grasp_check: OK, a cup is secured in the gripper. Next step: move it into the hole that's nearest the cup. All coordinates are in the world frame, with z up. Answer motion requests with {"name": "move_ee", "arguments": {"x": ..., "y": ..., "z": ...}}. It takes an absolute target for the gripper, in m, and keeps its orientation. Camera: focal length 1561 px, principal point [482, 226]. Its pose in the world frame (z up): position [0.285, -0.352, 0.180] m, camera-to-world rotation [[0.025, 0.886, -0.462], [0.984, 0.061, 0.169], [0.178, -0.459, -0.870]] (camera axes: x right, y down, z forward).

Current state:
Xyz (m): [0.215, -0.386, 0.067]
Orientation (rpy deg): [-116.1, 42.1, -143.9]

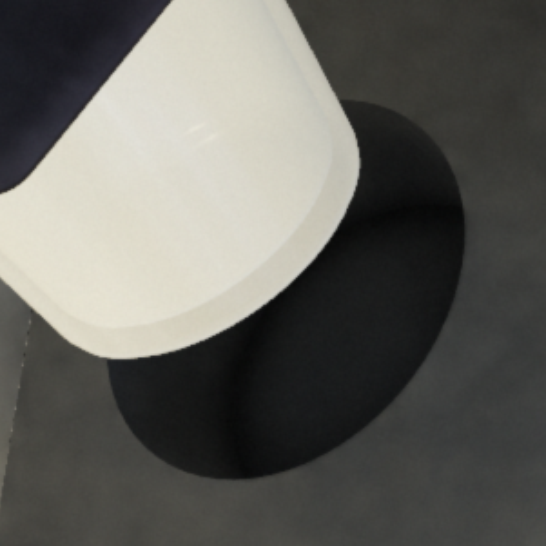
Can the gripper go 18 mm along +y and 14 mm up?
{"name": "move_ee", "arguments": {"x": 0.215, "y": -0.368, "z": 0.081}}
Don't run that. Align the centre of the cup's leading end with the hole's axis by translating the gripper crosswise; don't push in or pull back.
{"name": "move_ee", "arguments": {"x": 0.217, "y": -0.383, "z": 0.069}}
